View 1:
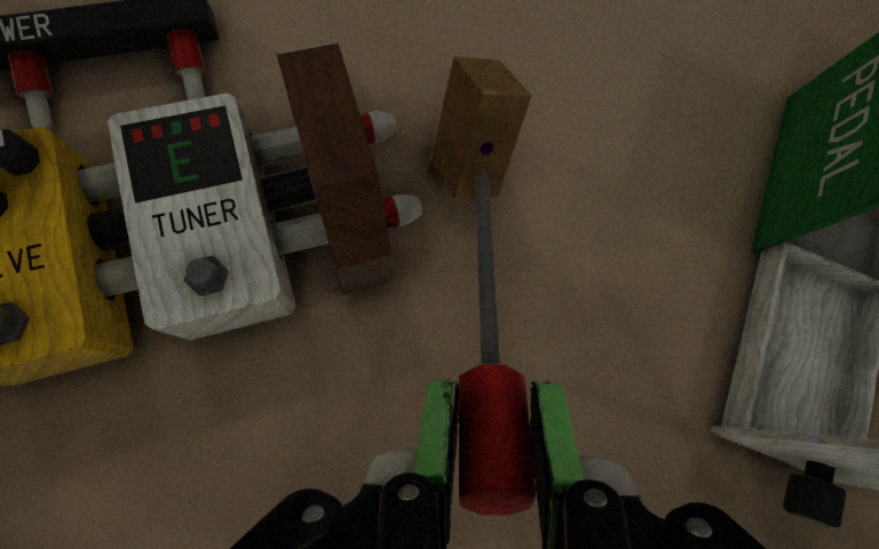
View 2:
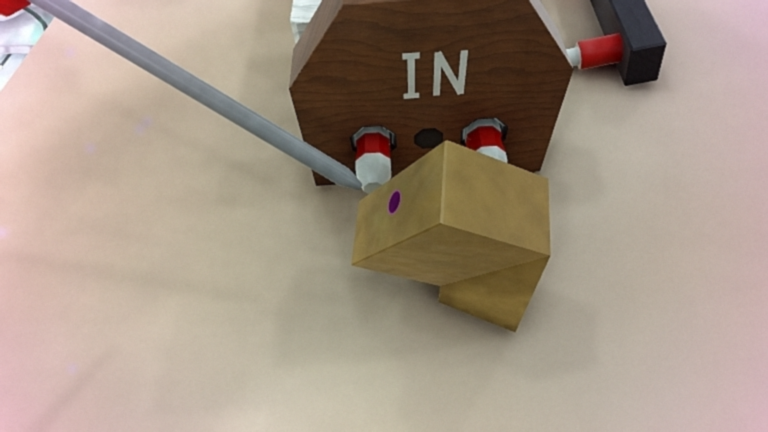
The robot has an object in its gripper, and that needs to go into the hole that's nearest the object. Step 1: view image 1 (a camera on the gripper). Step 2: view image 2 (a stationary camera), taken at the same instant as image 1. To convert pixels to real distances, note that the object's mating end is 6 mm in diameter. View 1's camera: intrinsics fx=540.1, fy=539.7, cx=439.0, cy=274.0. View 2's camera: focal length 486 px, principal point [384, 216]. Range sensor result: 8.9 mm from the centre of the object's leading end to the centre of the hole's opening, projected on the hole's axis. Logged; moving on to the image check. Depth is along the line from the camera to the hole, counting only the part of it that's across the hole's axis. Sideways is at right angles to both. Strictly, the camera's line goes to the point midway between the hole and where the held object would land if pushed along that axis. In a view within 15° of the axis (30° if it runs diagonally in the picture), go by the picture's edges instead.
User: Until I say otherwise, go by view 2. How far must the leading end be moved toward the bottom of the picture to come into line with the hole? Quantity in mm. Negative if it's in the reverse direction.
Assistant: 1.4
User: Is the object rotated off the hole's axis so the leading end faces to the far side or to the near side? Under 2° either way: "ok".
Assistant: near side
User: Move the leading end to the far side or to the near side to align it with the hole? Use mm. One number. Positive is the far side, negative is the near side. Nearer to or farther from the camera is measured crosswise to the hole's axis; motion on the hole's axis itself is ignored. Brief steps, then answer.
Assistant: View 2: leading end at [360, 187], hole at [394, 202]
View 1: leading end at [481, 170], hole at [486, 148]
Let g be the gap along the axis, d the offset away from view 2's camera, and s the offset downward in view 2
s ≈ -1.4 mm
In view 2 it looks 11.1 mm out along the axis: 0.91 g + 0.42 d = 11.1
In view 1 it looks -7.2 mm across the axis (right is positive): -0.94 d + 0.34 s = -7.2
Solving: g = 8.9 mm, d = 7.2 mm
So: -7.2
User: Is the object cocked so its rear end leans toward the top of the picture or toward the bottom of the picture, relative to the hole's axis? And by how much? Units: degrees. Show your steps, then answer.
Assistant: Leading end at [360, 187]
50 mm back along its center line: [212, 98]
If it were straight, that would be at [191, 135]
The difference has a component of 43.5 px toward the top of the picture
At about 3.64 px/mm, that's 43.5 / 3.64 = 12.0 mm
Its rear end leans asin(12.0 / 50) = 14° that way, so its leading end points toward the bottom of the picture
So: 14° up
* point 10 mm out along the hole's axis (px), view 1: [495, 160]
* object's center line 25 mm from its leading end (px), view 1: [483, 207]
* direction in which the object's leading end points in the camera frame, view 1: [0.03, -0.74, 0.67]
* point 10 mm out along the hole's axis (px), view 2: [364, 193]
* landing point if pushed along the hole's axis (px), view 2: [386, 195]
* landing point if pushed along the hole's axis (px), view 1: [474, 160]
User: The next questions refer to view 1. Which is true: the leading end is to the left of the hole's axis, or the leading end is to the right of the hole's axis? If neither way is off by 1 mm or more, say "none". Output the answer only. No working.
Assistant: left
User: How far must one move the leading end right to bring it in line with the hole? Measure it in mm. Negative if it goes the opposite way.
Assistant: 7.2
